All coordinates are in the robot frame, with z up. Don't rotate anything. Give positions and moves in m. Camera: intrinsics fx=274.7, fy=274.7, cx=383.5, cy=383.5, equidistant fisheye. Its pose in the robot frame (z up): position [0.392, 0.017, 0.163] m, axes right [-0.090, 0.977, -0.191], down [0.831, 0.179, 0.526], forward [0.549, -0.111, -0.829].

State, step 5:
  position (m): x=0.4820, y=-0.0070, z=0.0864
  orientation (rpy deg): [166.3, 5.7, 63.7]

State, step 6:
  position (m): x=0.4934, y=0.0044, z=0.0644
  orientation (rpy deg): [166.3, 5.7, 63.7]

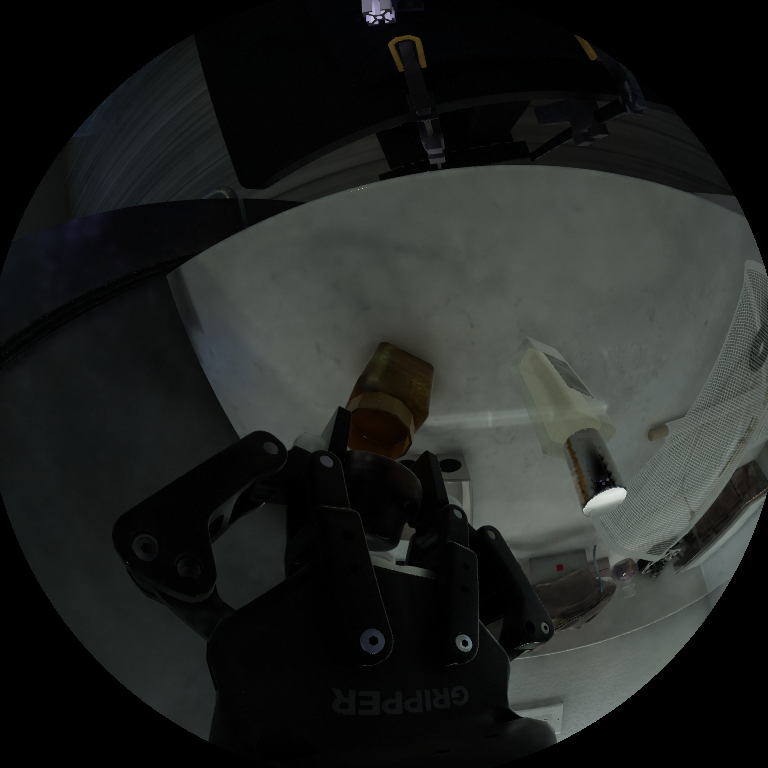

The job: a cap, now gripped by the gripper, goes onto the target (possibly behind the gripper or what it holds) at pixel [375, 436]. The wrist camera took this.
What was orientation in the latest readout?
[166.3, 5.7, 63.7]
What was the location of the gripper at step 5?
x=0.4820, y=-0.0070, z=0.0864
